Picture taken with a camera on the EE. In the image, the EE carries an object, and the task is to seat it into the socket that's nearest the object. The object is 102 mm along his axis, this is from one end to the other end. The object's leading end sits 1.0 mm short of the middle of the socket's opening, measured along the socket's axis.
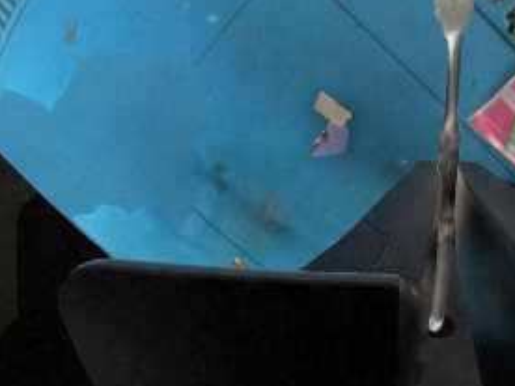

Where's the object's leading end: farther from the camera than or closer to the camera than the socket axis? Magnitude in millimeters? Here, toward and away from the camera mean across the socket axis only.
2 mm closer

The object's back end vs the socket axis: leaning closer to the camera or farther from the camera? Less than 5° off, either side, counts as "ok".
Closer

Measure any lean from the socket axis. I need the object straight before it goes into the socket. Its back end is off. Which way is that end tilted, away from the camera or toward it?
Toward the camera.
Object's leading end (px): (433, 326)
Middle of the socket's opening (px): (435, 324)
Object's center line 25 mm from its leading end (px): (441, 245)
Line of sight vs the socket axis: 51°
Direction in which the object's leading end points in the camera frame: [-0.01, 0.89, 0.45]
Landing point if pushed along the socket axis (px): (432, 329)
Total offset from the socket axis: 2 mm
